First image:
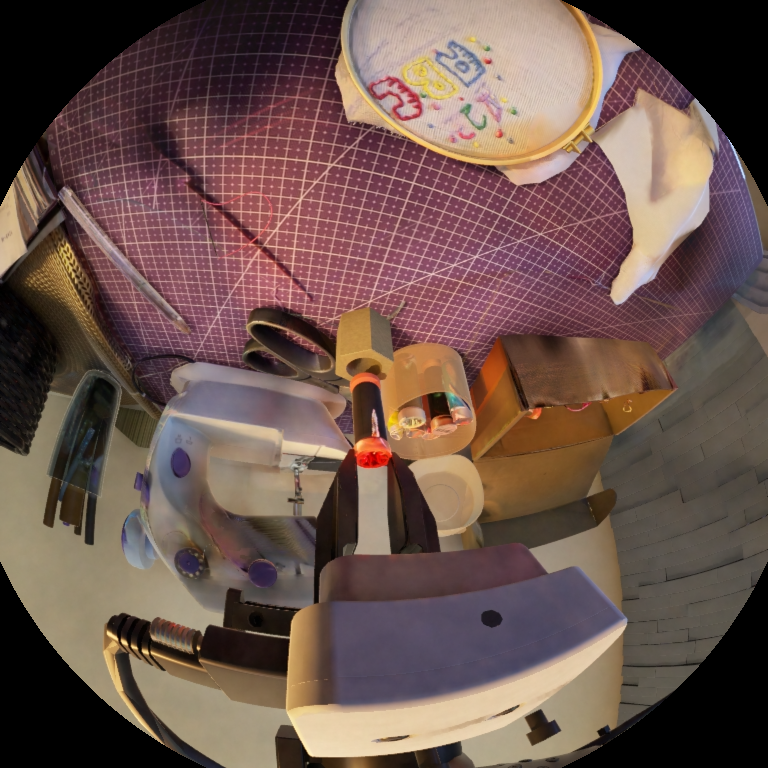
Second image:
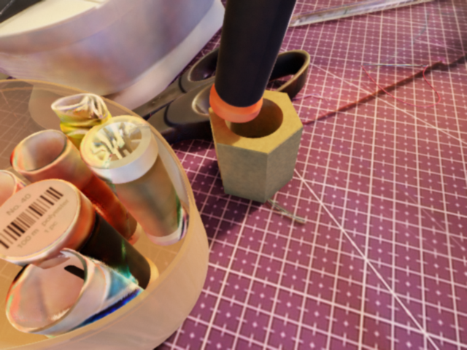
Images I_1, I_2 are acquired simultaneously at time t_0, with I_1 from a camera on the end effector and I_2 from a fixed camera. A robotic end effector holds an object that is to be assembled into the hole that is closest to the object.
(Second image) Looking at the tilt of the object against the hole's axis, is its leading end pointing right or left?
left
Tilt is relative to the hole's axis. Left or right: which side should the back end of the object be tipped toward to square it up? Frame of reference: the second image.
Left
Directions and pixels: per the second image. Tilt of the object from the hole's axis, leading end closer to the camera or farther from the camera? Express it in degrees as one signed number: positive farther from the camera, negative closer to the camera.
3
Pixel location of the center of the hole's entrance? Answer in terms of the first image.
[364, 368]
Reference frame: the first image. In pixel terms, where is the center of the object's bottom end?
[365, 383]
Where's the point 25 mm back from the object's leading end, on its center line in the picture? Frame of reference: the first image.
[368, 414]
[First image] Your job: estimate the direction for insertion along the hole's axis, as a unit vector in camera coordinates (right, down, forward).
[-0.07, -0.84, 0.53]
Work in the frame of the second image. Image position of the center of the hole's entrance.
[253, 116]
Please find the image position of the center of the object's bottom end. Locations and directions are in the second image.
[234, 103]
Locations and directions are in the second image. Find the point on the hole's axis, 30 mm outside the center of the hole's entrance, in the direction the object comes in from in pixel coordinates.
[253, 40]
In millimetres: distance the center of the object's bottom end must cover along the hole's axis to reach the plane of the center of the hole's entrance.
6.7 mm
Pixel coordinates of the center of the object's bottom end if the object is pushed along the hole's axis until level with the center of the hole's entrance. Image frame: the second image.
[235, 116]
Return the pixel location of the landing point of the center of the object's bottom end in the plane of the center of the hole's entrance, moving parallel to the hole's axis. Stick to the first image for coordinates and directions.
[364, 374]
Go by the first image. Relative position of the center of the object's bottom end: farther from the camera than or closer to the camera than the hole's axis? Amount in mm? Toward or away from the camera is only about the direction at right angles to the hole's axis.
6.8 mm farther
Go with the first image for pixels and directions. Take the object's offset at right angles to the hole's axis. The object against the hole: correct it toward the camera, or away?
toward the camera
